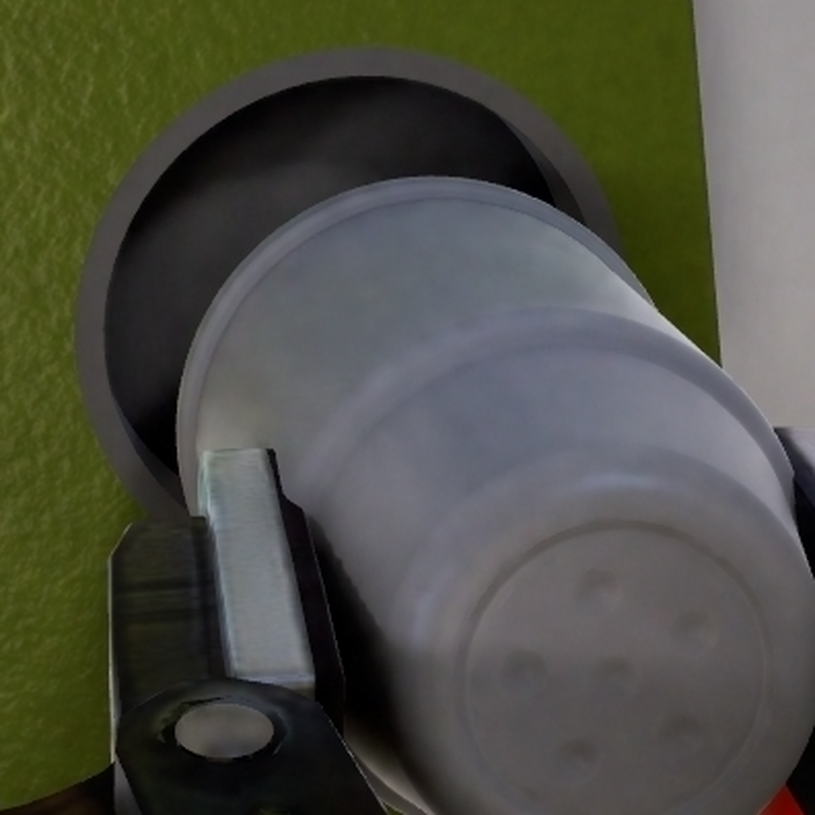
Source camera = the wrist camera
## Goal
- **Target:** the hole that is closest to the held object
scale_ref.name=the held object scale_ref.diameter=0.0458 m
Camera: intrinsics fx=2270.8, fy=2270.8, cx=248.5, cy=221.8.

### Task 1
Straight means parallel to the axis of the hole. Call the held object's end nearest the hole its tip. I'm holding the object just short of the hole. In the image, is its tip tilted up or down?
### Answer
Down
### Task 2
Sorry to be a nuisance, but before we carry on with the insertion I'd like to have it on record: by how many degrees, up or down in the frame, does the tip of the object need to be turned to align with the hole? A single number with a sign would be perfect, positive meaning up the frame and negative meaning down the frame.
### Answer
+6.2°
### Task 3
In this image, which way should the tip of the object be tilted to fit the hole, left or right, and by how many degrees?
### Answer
Left, 4.2 degrees
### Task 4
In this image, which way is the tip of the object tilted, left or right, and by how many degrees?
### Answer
Right, 4.2 degrees
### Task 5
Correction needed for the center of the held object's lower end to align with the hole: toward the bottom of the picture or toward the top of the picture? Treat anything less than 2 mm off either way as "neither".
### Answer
Up
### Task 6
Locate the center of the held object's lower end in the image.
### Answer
(425, 423)
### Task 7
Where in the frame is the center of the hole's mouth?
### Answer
(356, 325)
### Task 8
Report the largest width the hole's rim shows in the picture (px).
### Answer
507 px
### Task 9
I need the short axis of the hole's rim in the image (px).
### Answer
474 px
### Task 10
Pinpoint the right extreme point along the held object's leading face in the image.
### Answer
(671, 414)
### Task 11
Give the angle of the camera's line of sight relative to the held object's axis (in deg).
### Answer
15.6 degrees
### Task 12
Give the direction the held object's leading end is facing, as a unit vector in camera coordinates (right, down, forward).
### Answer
[-0.08, -0.13, 0.99]
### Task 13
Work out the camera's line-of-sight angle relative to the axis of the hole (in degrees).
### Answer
20.2 degrees
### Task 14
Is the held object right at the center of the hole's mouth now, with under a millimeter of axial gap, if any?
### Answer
No
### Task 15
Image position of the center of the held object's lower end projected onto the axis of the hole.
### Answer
(373, 348)
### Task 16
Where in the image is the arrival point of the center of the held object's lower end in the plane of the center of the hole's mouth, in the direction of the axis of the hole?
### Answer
(407, 398)
